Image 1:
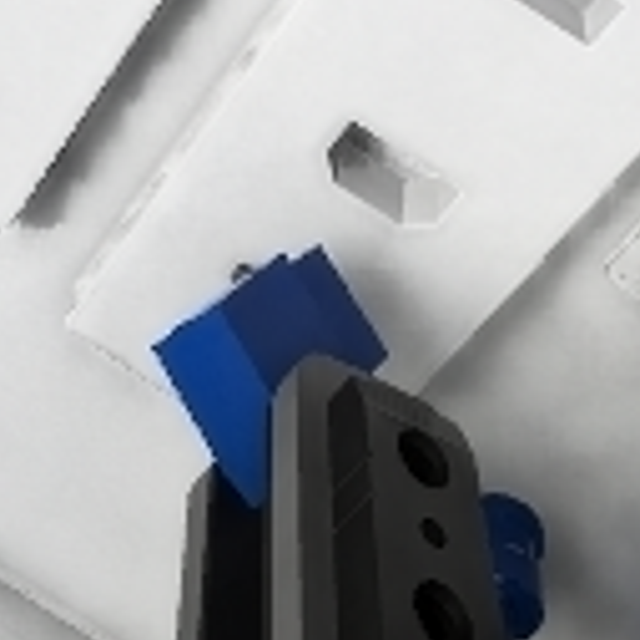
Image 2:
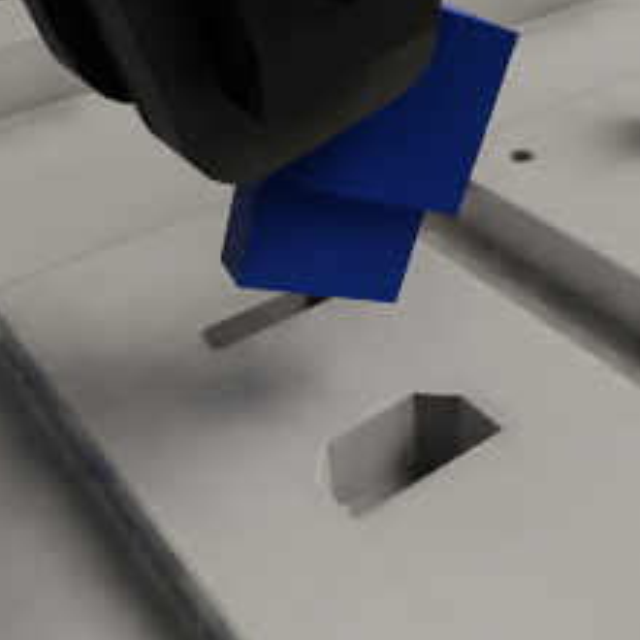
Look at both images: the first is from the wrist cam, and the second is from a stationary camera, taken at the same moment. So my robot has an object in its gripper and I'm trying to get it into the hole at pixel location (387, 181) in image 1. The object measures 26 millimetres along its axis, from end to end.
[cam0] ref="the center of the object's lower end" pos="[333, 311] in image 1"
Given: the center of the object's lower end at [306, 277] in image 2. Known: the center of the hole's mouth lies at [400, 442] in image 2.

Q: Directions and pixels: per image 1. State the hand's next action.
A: Tilt the object's rear end 21 degrees right and 11 degrees to the far side, pivoting on its leading end. Shift the object 5 mm right and 12 mm to the near side. Then guide it straight in.
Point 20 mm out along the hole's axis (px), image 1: [375, 277]
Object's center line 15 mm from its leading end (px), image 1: [278, 362]
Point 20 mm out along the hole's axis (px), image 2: [394, 276]
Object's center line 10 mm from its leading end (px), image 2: [332, 177]
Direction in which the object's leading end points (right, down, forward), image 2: [-0.30, 0.83, 0.48]
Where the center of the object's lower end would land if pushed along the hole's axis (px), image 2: [319, 381]
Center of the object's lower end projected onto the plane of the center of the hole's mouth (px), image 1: [344, 246]

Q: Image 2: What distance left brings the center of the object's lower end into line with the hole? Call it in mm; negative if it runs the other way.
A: -8

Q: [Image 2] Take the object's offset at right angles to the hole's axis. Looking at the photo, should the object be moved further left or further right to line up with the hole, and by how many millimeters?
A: Further right, 8 mm
